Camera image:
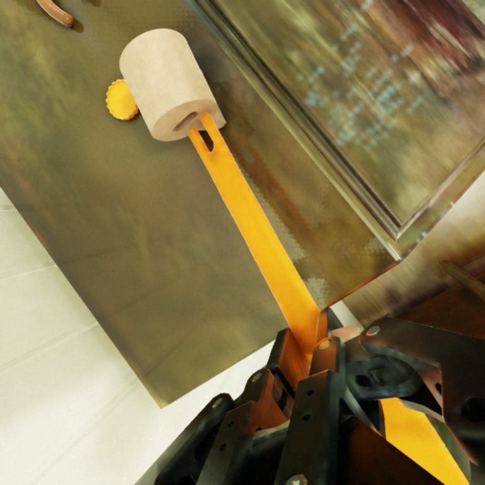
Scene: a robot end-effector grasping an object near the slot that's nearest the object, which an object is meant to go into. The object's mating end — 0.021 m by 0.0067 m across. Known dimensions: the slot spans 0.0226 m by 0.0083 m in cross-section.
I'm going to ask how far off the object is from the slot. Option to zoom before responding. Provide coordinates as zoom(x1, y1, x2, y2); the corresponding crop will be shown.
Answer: zoom(130, 100, 280, 250)
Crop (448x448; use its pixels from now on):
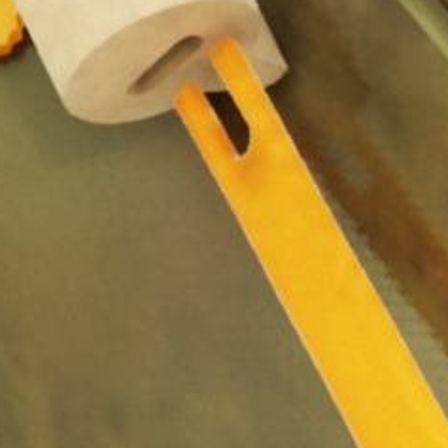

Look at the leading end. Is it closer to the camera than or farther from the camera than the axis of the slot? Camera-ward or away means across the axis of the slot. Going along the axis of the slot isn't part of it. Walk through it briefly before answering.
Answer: Leading end at [203, 69], slot at [165, 66]
Gap along the axis ≈ 3.5 mm
Pushed straight in, it lands at [196, 55]
Its miss has a component of 3.5 px farther from the camera
Scale that way ≈ 1.99 px/mm
Offset = 3.5 / 1.99 = 1.8 mm
Answer: Farther

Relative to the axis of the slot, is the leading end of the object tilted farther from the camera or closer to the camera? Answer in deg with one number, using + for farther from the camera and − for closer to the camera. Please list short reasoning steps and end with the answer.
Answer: If it were straight, the object would be seen about 67° from end-on
It's seen about 52° from end-on
Its tail end leans 67 - 52 = 15° closer to the camera, so its leading end points farther from the camera
Answer: 15
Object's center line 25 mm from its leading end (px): [251, 155]
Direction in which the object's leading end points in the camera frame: [-0.45, -0.85, 0.25]
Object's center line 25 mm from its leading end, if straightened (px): [251, 170]
